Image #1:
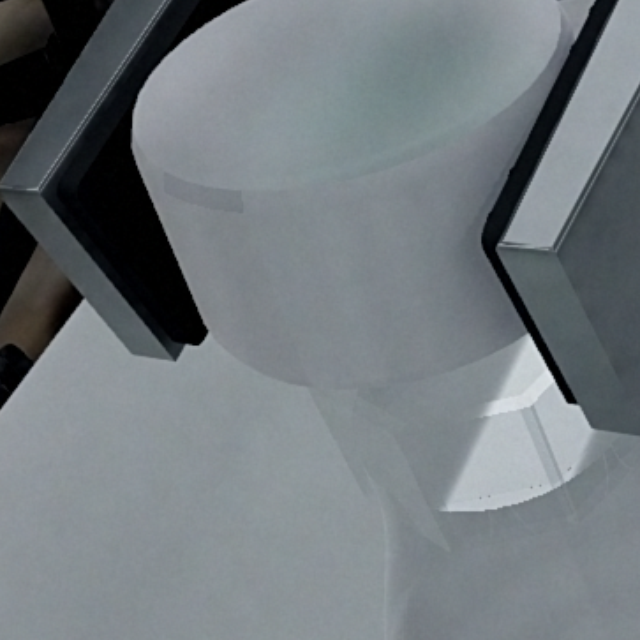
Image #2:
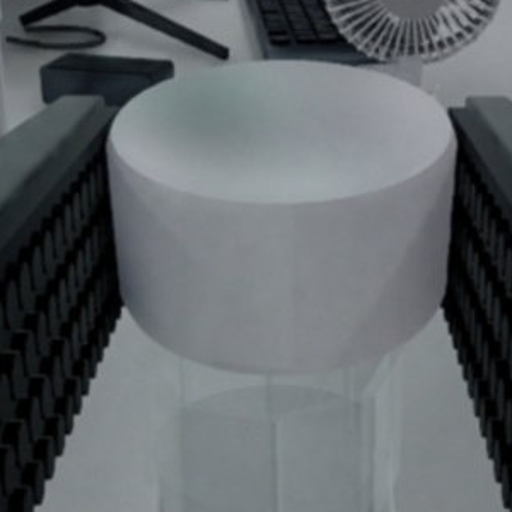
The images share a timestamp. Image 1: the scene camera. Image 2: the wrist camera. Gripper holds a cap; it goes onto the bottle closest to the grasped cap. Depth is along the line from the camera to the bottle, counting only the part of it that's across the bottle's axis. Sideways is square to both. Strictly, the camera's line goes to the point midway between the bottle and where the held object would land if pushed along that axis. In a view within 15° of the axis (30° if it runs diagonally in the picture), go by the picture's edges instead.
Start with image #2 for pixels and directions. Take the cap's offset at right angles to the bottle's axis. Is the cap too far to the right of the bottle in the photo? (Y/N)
Y

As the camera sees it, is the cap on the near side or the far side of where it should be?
the far side

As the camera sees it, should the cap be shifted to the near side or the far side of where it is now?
the near side

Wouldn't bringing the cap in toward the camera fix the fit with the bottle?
Yes

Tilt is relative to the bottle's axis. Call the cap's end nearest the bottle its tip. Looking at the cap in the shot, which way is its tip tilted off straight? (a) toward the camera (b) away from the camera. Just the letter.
b

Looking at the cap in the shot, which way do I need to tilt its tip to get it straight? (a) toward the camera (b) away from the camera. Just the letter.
a

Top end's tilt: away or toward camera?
toward
